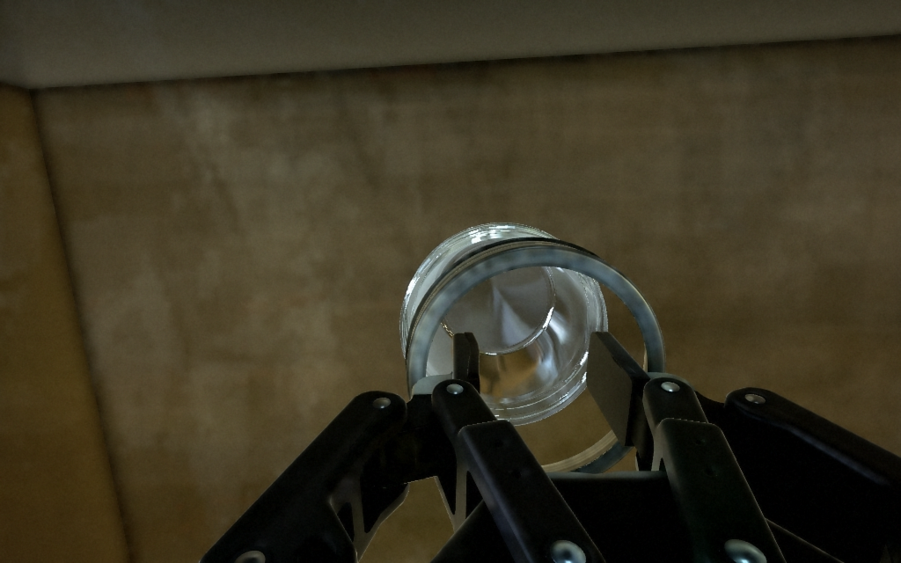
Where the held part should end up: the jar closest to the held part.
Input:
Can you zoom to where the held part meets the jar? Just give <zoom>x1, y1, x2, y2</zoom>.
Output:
<zoom>330, 93, 800, 563</zoom>
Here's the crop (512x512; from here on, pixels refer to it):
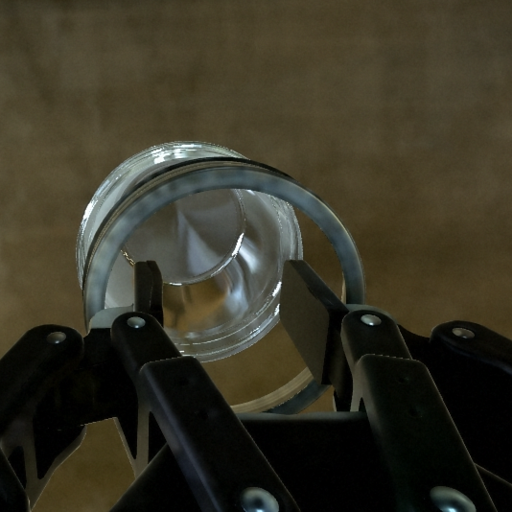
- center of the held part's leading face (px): (215, 289)
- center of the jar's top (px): (190, 261)
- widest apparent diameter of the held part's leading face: 267 px
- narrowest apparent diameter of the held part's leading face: 251 px
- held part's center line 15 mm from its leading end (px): (224, 306)
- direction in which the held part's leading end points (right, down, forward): [-0.02, -0.18, 0.98]
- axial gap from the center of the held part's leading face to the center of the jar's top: 20.3 mm
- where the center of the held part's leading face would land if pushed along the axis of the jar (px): (208, 269)
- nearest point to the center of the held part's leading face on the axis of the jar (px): (195, 280)
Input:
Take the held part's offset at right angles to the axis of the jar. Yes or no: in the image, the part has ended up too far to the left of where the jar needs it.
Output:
No
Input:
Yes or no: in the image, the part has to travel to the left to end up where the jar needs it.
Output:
Yes
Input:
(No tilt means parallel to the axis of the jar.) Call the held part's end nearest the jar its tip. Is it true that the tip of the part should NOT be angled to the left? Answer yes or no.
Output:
yes
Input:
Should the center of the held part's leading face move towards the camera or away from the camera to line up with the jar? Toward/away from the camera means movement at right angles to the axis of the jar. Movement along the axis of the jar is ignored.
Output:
towards
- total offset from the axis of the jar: 7.4 mm
